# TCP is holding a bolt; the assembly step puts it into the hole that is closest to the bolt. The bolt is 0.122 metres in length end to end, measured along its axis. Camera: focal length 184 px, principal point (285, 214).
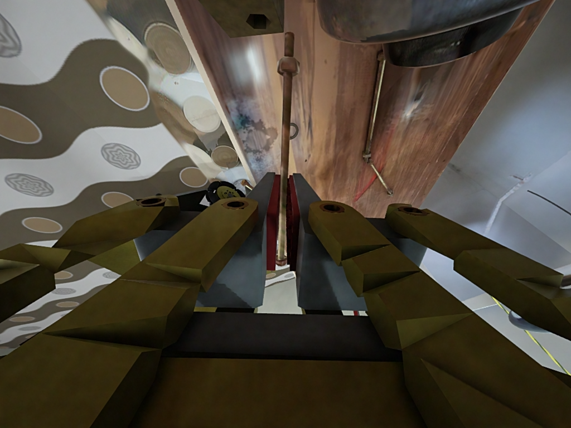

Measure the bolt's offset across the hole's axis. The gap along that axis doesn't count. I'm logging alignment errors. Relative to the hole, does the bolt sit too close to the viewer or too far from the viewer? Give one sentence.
It sits too close to the viewer.
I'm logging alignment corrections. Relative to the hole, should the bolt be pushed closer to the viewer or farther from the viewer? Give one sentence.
It should be pushed farther from the viewer.
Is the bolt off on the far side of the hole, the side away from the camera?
No
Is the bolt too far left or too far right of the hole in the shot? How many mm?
Right, 14.0 mm
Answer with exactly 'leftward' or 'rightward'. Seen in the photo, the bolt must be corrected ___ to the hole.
leftward
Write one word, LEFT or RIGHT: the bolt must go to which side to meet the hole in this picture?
LEFT
